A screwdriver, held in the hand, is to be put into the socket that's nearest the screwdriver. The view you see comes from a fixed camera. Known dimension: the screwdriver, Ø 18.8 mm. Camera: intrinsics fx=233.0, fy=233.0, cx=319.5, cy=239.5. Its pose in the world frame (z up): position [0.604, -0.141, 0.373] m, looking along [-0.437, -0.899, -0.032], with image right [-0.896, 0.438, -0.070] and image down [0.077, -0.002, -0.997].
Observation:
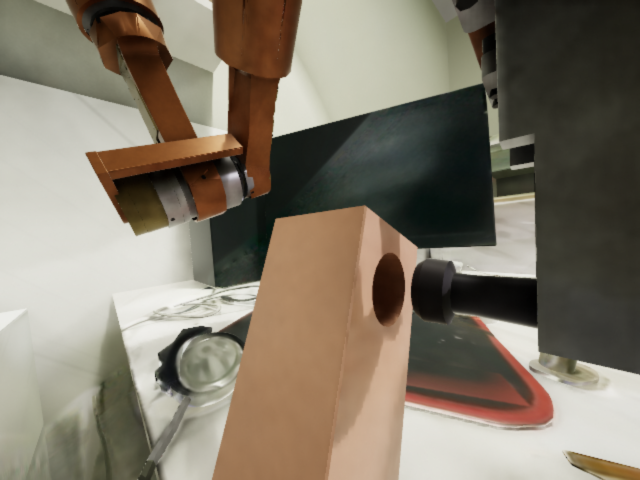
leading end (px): (420, 288)
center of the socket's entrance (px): (390, 289)
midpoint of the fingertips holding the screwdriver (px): (588, 329)
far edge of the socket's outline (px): (405, 290)
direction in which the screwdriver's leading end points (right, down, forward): [-0.75, 0.01, 0.66]
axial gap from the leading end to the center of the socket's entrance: 9 mm
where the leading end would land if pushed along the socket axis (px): (393, 285)
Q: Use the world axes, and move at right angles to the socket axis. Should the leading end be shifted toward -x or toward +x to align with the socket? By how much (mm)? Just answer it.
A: +x, 2 mm
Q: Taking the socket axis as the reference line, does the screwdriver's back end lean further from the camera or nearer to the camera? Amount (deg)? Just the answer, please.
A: further, 1°
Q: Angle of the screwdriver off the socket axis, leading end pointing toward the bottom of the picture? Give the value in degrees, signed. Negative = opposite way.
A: -1
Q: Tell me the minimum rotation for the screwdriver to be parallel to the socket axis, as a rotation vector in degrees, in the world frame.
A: [1, 1, -1]
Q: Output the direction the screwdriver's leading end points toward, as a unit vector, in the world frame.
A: [0.39, -0.92, 0.03]
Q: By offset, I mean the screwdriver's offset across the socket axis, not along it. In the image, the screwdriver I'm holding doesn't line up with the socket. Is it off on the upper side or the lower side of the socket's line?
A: upper
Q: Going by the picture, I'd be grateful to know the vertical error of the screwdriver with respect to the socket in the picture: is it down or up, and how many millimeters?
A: Up, 1 mm
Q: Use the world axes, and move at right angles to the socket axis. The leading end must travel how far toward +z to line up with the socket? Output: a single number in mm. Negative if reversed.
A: -1
